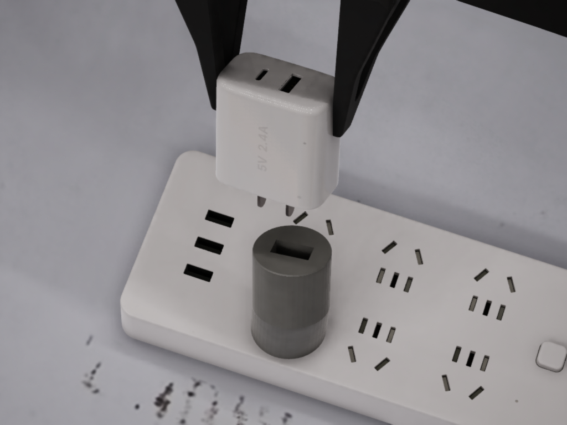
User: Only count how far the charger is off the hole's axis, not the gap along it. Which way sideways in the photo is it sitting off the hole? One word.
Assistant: left
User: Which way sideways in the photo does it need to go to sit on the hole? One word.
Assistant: right
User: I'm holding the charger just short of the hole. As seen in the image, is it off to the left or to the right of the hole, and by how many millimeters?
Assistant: To the left, 7.0 mm
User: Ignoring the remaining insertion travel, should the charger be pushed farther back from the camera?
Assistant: No.
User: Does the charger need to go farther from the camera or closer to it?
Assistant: Closer to the camera, by 7.8 mm.
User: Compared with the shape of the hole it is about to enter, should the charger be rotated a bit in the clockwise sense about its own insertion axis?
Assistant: No
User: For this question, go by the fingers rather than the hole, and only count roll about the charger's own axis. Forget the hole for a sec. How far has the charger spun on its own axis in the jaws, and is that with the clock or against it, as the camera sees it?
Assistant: 8 degrees with the clock
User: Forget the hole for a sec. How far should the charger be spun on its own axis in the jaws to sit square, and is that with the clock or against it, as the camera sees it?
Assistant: 8 degrees against the clock
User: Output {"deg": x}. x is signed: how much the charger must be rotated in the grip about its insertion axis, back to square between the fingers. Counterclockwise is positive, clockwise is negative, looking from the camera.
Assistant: {"deg": 8}
